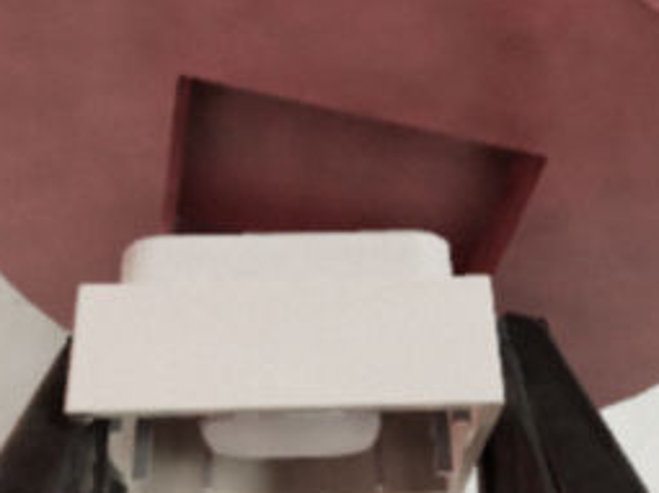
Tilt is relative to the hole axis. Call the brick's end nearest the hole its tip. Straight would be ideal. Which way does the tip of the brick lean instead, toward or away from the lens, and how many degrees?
Toward the lens, 12°

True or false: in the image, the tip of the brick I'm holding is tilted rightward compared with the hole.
False

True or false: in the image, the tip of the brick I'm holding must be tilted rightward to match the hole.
True

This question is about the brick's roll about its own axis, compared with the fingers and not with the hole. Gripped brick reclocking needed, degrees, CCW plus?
-2°

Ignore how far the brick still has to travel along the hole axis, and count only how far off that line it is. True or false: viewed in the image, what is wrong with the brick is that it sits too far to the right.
False

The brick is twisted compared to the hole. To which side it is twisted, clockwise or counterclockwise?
Counterclockwise

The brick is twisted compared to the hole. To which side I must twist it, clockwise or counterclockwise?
Clockwise
